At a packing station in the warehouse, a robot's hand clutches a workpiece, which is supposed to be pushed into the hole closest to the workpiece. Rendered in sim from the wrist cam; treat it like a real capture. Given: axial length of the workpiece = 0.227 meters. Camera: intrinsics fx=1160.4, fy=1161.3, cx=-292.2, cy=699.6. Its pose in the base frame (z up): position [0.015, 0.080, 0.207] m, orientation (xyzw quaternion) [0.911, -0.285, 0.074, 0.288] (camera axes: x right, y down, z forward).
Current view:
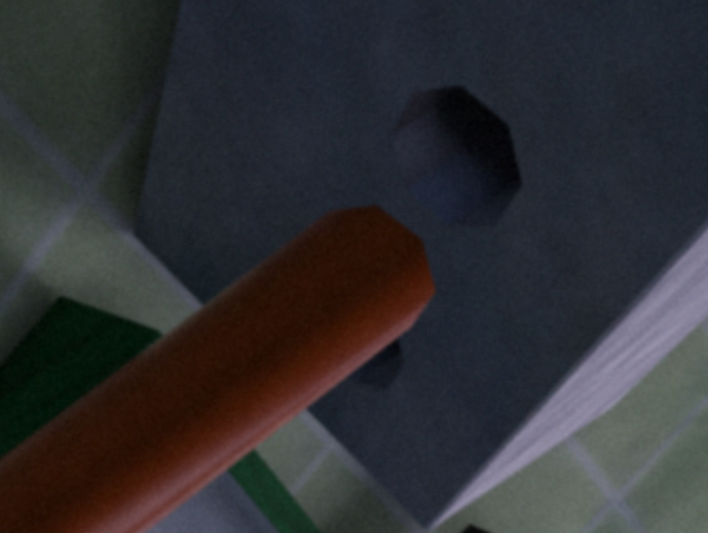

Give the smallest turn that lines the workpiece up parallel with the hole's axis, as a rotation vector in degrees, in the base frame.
[0, -8, 2]
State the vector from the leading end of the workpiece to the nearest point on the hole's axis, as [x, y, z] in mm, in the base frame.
[0.0, 0.5, -8.9]
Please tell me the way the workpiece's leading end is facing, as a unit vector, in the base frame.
[0.99, -0.03, -0.14]
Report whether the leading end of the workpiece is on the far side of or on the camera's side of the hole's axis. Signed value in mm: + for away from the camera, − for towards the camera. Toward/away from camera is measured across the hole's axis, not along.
-7.1
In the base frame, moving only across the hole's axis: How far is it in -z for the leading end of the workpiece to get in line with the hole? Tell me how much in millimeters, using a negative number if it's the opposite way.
8.9
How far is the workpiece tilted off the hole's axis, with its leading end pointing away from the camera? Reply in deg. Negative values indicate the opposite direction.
8
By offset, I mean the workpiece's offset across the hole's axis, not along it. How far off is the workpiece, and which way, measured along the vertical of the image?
5.4 mm toward the bottom
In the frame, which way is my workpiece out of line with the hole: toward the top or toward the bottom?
bottom
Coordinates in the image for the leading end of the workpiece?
[372, 267]
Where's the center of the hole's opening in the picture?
[453, 159]
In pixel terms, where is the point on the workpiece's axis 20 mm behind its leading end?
[249, 361]
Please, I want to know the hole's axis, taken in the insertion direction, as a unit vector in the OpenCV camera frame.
[0.83, -0.56, -0.03]
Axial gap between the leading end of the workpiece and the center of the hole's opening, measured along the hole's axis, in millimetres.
20.6 mm
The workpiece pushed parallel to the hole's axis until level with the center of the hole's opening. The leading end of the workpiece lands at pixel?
[515, 170]
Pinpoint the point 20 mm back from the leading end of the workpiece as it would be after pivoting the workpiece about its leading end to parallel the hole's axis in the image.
[234, 361]
